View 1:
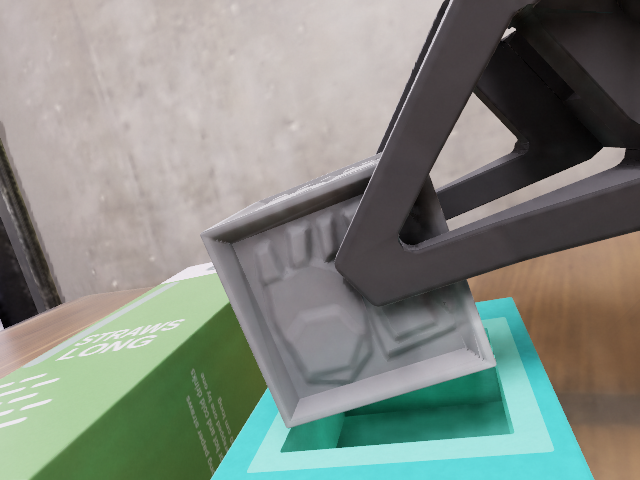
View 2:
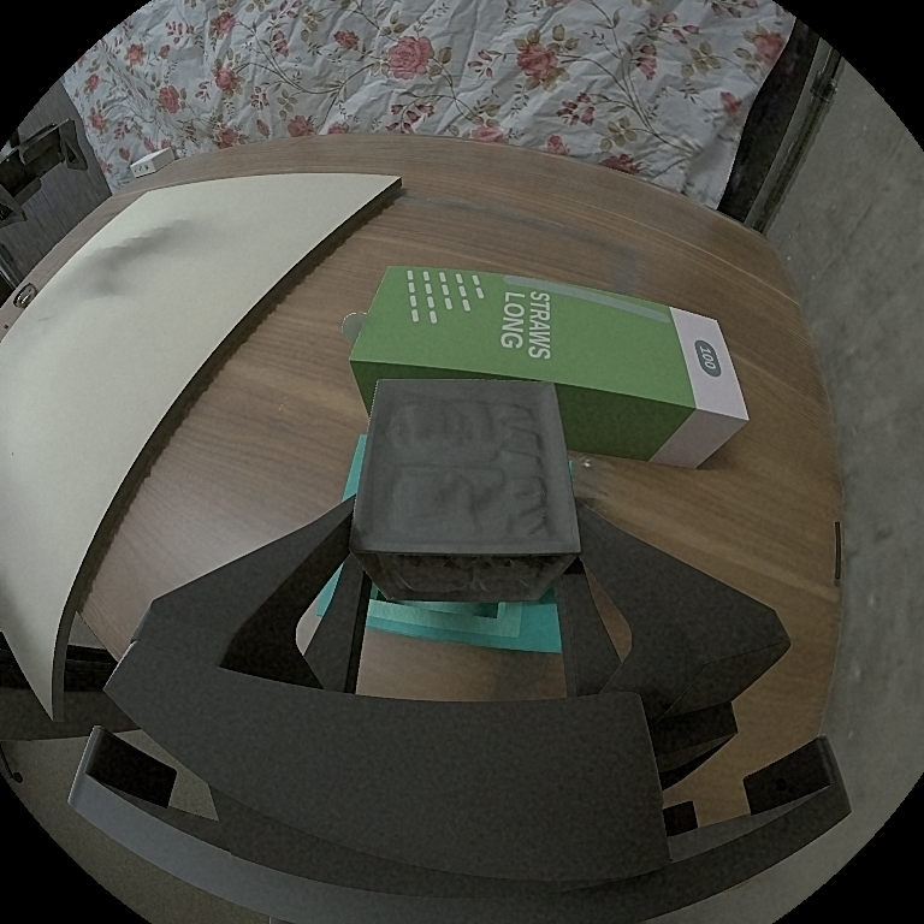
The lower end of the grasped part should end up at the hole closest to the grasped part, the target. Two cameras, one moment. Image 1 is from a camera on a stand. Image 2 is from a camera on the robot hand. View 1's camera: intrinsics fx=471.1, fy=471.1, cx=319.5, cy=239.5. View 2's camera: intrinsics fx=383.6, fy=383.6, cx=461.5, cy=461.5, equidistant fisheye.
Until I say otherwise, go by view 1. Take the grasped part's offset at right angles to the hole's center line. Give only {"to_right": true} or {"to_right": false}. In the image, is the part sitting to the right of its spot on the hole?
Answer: {"to_right": false}
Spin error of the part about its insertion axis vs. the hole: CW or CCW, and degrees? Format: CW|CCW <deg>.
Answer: CCW 7
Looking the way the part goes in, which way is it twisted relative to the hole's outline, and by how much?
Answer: Counterclockwise, 7°
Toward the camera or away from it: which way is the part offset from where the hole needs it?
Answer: Away
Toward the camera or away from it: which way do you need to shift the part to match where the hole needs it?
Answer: Toward
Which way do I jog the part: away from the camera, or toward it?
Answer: toward
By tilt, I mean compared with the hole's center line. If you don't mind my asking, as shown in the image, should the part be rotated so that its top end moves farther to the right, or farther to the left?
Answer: Its top end should move 7° farther to the right.
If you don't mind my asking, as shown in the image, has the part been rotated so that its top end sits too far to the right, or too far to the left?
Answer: Its top end sits 7° too far to the left.
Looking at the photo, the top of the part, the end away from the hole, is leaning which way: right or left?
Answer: left
